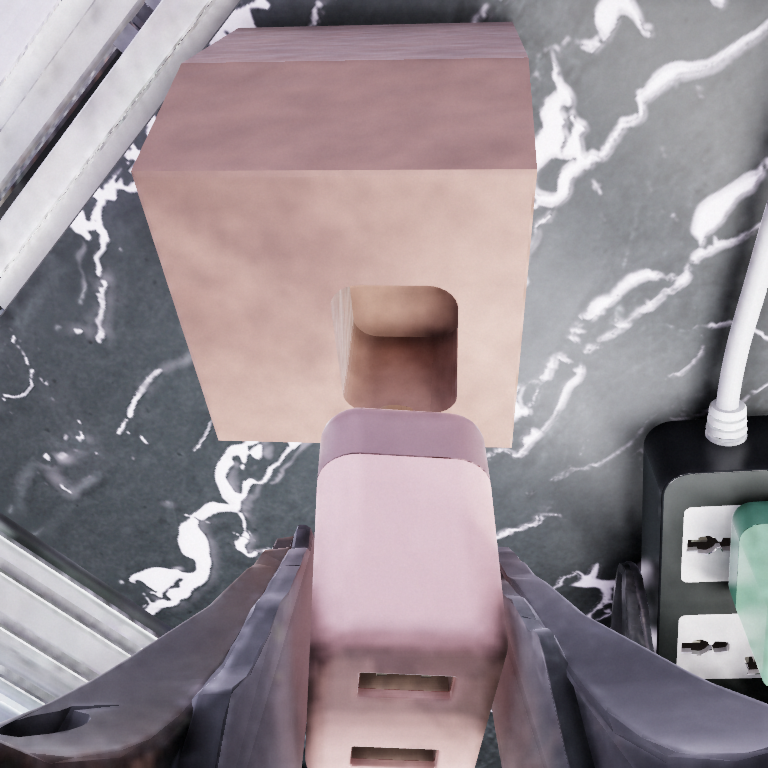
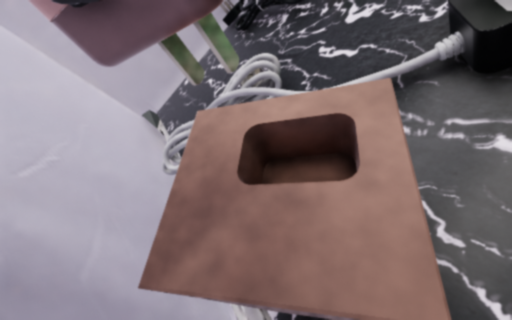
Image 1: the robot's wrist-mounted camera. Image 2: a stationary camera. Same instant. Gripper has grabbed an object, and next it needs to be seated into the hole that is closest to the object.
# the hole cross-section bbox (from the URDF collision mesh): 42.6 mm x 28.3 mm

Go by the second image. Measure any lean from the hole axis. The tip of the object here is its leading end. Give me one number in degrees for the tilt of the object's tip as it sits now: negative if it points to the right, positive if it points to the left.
-7.4°
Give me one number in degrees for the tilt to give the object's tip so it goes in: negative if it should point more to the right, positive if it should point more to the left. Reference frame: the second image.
+7.4°
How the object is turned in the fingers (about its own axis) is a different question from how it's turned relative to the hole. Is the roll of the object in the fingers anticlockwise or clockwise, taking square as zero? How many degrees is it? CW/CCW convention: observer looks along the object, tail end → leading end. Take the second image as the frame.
7.5° clockwise
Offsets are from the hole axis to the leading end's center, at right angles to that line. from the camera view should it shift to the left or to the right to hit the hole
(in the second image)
to the right
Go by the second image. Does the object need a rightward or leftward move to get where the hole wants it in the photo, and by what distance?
Rightward, 12 mm
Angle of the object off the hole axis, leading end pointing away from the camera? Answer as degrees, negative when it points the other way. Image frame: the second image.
-9.0
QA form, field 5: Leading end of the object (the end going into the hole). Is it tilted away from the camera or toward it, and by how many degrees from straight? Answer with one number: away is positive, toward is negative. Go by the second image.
-9.0°
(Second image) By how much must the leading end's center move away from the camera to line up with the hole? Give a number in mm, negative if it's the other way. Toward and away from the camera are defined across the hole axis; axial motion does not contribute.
-8
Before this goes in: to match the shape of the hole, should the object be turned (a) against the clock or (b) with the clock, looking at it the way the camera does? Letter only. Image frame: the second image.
a
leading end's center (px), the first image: (393, 432)
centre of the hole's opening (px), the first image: (396, 354)
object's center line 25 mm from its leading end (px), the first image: (395, 528)
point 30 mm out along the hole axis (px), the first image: (387, 457)
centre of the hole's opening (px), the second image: (294, 148)
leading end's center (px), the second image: (217, 75)
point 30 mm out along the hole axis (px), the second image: (270, 84)
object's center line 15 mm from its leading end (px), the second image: (179, 23)
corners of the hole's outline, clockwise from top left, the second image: (245, 125), (353, 110), (362, 179), (234, 185)
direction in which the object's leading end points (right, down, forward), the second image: [0.49, 0.58, 0.66]
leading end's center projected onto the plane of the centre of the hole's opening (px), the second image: (258, 146)
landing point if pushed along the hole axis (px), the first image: (404, 309)
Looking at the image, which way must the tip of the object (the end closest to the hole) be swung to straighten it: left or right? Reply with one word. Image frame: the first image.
right
